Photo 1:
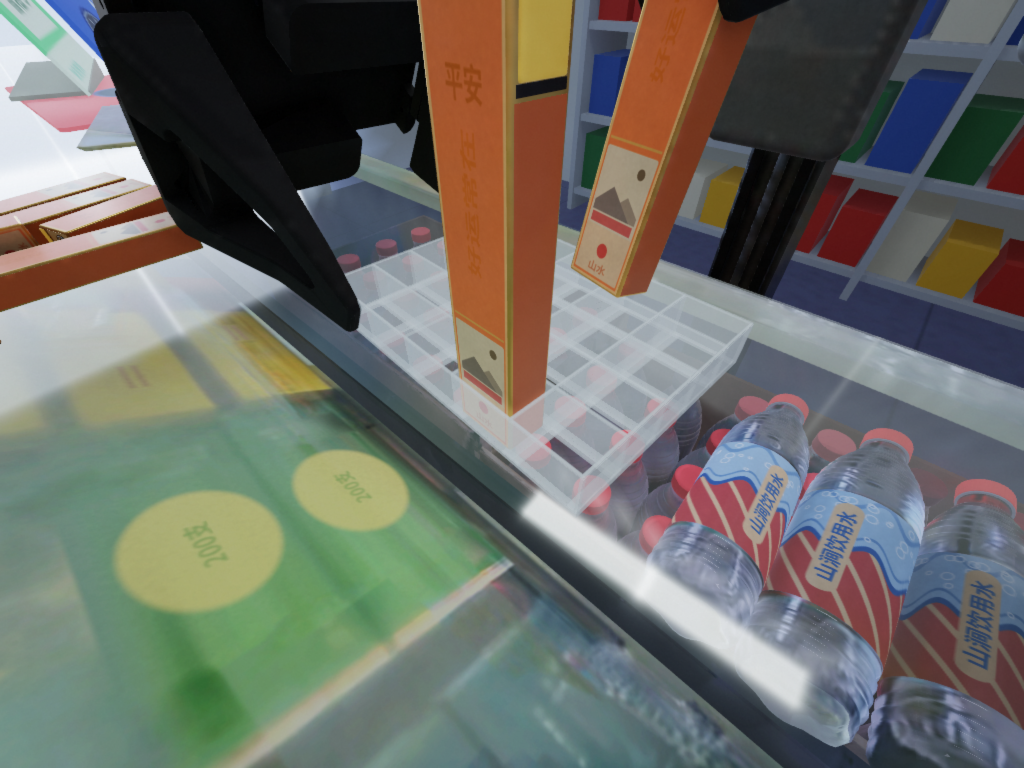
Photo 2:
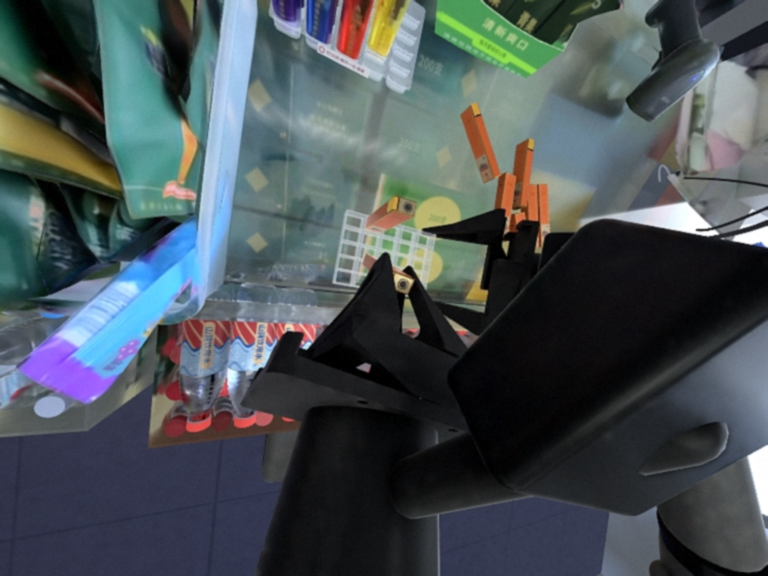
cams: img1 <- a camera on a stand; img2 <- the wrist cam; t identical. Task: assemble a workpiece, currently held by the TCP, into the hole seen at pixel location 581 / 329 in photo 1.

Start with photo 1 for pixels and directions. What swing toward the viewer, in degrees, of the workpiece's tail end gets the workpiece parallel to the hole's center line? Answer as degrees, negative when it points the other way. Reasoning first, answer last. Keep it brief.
If it were straight, the workpiece would be seen about 60° from end-on
It's seen about 70° from end-on
Its tail end leans 70 - 60 = 10° away from the viewer, so its leading end points toward the viewer
So: 10

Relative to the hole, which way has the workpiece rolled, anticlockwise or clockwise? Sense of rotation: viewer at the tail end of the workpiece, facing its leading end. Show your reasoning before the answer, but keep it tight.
Across its leading end, its midline runs from x=584, y=266 to x=632, y=296
Matched to the hole, that would run from x=580, y=267 to x=635, y=295
So it's rolled about 9° clockwise
So: Clockwise

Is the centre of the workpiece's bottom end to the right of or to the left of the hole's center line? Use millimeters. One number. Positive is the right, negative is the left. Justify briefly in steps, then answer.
Leading end at x=607, y=280, hole at x=581, y=329
Gap along the axis ≈ 10.1 mm
Pushed straight in, it lands at x=601, y=314
Its miss has a component of 17.4 px to the right
Scale that way ≈ 3.84 px/mm
Offset = 17.4 / 3.84 = 4.5 mm
So: 4.5

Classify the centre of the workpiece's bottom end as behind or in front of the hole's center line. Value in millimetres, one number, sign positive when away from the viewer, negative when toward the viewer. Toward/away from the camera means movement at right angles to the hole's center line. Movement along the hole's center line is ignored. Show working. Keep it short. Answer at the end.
Photo 1: leading end at x=607, y=280, hole at x=581, y=329
Photo 2: leading end at x=372, y=262, hole at x=370, y=253
Let g be the gap along the axis, d the offset away from photo 1's camera, and s the offset to the right in photo 1
s ≈ 4.5 mm
In photo 1 it looks 12.8 mm out along the axis: 0.81 g + 0.59 d - 0.01 s = 12.8
In photo 2 it looks 8.4 mm across the axis (down is positive): 0.99 d + 0.12 s = 8.4
Solving: g = 10.1 mm, d = 7.9 mm
So: 7.9

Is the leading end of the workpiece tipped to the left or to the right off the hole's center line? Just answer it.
Left
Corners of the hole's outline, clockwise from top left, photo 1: x=538, y=324, x=570, y=305, x=626, y=334, x=594, y=357
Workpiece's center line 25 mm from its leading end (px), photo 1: x=642, y=175
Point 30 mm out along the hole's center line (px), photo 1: x=597, y=213
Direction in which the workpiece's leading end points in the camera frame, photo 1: [-0.18, 0.79, 0.59]
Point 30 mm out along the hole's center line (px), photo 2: x=380, y=250
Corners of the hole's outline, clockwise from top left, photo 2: x=362, y=244, x=380, y=248, x=378, y=261, x=360, y=257
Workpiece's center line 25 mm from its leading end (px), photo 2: x=378, y=266
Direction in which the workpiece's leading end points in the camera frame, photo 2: [-0.25, -0.26, 0.93]
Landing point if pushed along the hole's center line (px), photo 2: x=369, y=262

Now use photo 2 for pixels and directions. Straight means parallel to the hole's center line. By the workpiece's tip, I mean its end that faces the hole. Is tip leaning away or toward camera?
away

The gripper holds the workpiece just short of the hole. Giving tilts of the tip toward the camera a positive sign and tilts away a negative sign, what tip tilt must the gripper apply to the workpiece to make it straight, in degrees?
+7°
